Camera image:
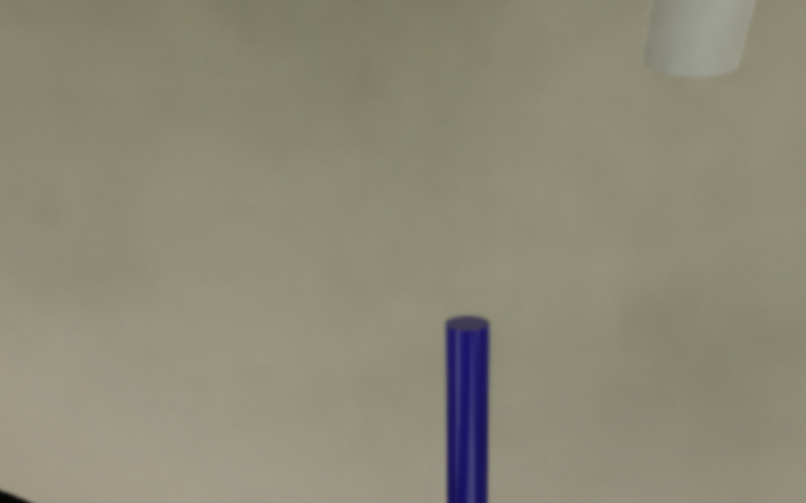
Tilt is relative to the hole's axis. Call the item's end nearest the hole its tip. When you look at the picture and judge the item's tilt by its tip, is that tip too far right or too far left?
The tip is too far left.

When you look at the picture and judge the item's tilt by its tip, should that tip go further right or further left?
The tip should go further right.

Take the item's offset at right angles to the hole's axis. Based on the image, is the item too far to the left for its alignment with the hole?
Yes

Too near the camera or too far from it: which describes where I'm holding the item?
Too far from it.

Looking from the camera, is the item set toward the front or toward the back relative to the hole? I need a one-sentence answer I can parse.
It is set toward the back.

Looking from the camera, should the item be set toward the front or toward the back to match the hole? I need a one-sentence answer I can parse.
It should be set toward the front.

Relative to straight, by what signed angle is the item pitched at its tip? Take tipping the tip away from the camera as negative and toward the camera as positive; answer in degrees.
-17.9°
